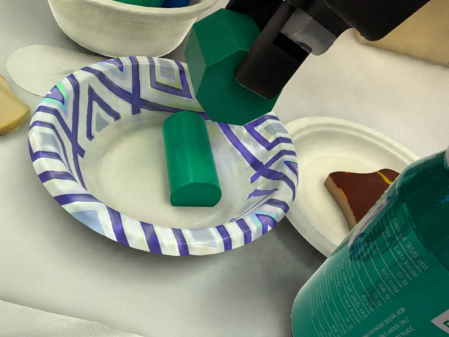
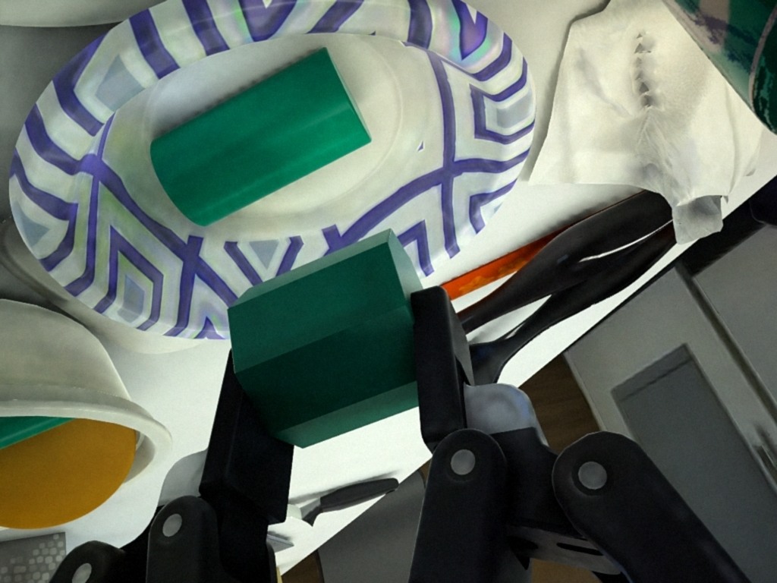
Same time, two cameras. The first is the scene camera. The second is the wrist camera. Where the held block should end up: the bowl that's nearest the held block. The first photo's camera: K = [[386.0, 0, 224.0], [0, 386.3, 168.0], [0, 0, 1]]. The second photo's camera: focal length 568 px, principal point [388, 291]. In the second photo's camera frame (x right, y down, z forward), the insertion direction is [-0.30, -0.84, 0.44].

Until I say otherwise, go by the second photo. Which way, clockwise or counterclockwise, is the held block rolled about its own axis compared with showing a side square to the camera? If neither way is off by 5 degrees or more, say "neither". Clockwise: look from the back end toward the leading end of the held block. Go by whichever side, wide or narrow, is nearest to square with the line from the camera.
Counterclockwise
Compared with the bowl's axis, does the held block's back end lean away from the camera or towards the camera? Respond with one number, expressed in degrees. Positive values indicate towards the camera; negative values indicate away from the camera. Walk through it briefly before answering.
Leading end at [330, 273]
30 mm back along its center line: [355, 378]
If it were straight, that would be at [363, 378]
The difference has a component of 2.5 px towards the camera
At about 1.4 px/mm, that's 2.5 / 1.4 = 1.8 mm
Its back end leans asin(1.8 / 30) = 3° that way, so its leading end points away from the camera
Answer: 3
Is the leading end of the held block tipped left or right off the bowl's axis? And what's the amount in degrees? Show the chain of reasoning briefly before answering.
Leading end at [330, 273]
30 mm back along its center line: [355, 378]
If it were straight, that would be at [363, 378]
The difference has a component of 7.2 px left
At about 4.28 px/mm, that's 7.2 / 4.28 = 1.7 mm
Its back end leans asin(1.7 / 30) = 3° that way, so its leading end points right
Answer: 3 degrees right
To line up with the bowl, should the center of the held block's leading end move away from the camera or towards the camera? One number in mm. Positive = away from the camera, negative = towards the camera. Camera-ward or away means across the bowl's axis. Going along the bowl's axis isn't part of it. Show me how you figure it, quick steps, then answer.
The second photo: leading end at [330, 273], bowl at [308, 216]
The first photo: leading end at [219, 99], bowl at [177, 134]
Let g be the gap along the axis, d the offset away from the second photo's camera, and s the offset to the right in the second photo
s ≈ 1.2 mm
In the second photo it looks 15.6 mm out along the axis: 0.81 g + 0.59 d = 15.6
In the first photo it looks 16.1 mm across the axis (right is positive): -1.0 d + 0.01 s = 16.1
Solving: g = 31.0 mm, d = -16.1 mm
Answer: 16.1
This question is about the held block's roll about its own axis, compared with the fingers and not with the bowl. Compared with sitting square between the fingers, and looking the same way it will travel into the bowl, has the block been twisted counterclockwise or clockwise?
clockwise
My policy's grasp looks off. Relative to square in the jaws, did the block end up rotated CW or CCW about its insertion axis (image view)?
CW
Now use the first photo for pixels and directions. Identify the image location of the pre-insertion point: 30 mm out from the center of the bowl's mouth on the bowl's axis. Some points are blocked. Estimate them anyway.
[188, 91]
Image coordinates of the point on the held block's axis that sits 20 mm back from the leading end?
[232, 66]
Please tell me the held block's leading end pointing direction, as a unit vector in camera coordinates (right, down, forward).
[-0.33, 0.70, 0.63]
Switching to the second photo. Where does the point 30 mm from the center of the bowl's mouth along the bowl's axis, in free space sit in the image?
[333, 299]
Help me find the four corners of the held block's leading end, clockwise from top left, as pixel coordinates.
[243, 286], [389, 224], [412, 261], [280, 315]
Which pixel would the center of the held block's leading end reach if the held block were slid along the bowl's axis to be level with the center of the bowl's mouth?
[302, 182]
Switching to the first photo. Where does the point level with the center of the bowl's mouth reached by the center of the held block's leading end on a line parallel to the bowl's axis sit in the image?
[204, 142]
